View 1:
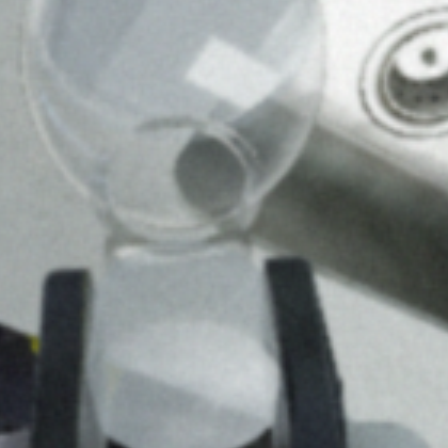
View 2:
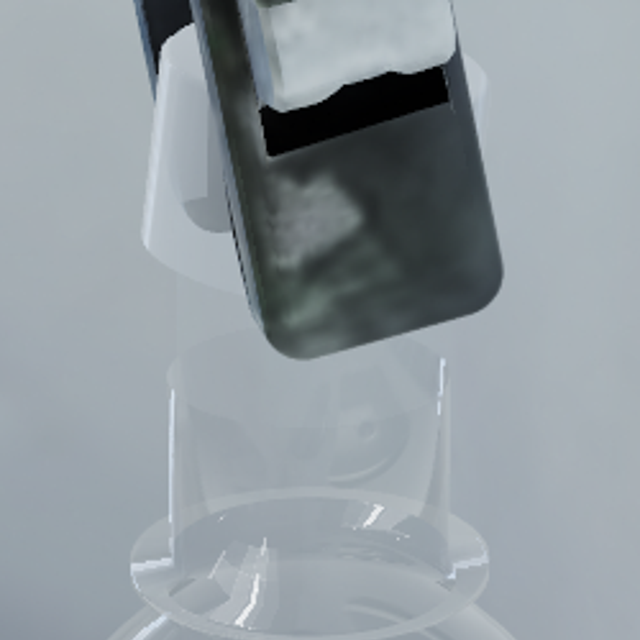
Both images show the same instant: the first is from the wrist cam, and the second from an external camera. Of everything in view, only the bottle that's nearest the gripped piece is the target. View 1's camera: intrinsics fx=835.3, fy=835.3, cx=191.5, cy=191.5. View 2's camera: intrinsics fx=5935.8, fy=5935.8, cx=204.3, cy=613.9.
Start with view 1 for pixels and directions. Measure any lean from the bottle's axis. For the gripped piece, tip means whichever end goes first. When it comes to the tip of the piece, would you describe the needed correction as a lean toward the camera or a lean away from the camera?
Toward
